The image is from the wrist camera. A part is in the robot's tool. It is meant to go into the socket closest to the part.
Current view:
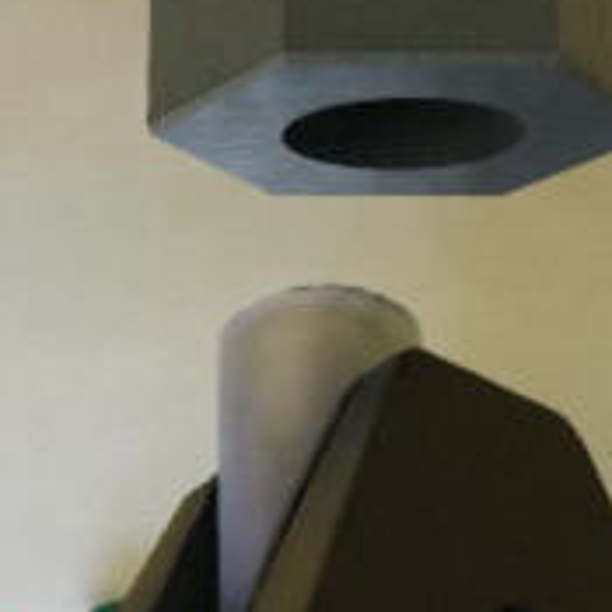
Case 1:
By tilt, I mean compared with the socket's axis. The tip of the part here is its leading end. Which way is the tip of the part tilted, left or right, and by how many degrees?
Left, 2 degrees

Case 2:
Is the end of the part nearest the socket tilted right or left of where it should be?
left

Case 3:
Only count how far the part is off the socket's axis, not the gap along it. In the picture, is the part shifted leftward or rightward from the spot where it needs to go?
It's shifted leftward.

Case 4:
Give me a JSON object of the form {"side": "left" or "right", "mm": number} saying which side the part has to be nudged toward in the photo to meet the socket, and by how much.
{"side": "right", "mm": 5}

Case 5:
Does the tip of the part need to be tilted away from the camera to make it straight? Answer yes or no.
no

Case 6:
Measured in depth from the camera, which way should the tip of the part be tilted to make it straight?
Toward the camera

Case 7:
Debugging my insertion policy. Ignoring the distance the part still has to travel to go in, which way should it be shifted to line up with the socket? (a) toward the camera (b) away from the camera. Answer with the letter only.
b

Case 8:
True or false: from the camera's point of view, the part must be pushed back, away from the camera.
True
